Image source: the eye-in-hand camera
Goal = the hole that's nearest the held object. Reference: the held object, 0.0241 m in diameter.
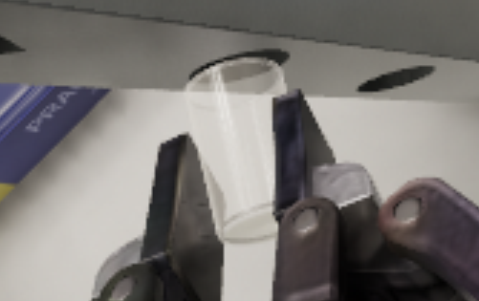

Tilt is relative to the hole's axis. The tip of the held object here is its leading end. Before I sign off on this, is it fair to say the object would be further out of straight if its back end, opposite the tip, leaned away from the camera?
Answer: No
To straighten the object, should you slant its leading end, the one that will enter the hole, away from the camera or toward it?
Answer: toward
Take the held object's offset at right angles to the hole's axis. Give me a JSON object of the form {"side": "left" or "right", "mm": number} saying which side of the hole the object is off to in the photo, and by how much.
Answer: {"side": "left", "mm": 2.2}
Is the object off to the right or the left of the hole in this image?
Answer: The left
